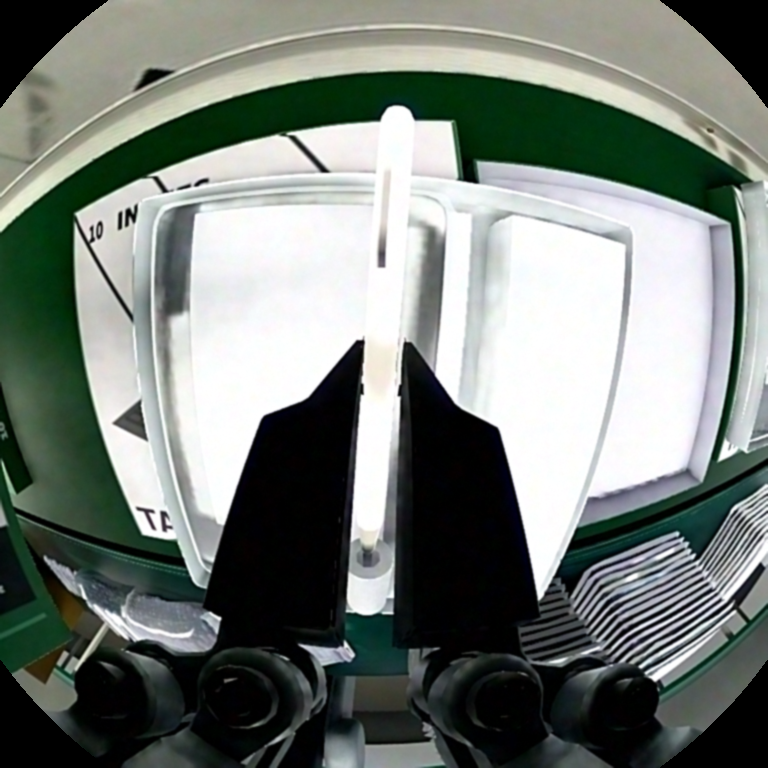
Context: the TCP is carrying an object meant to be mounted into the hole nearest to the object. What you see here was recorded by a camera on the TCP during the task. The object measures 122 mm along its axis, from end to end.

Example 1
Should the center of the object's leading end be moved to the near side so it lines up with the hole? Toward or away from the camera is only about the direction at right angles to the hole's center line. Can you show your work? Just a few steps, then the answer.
Leading end at [367, 551], hole at [368, 557]
Gap along the axis ≈ 22.2 mm
Pushed straight in, it lands at [366, 577]
Its miss has a component of 20.3 px to the near side
Scale that way ≈ 2.27 px/mm
Offset = 20.3 / 2.27 = 8.9 mm
Final answer: No

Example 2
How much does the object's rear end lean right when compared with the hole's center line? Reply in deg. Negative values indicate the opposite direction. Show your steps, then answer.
Leading end at [367, 551]
50 mm back along its center line: [376, 409]
If it were straight, that would be at [371, 439]
The difference has a component of 3.9 px right
At about 4.44 px/mm, that's 3.9 / 4.44 = 0.9 mm
Its rear end leans asin(0.9 / 50) = 1° that way, so its leading end points left
Final answer: 1

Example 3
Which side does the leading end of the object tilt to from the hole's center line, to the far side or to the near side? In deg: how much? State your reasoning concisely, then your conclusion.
If it were straight, the object would be seen about 27° from end-on
It's seen about 42° from end-on
Its rear end leans 42 - 27 = 15° to the far side, so its leading end points to the near side
Final answer: 15 degrees to the near side

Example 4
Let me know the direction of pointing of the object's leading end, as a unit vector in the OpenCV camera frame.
[-0.07, 0.95, 0.32]

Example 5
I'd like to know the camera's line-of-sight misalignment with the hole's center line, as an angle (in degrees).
26

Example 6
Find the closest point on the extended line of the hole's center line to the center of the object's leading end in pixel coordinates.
[369, 528]
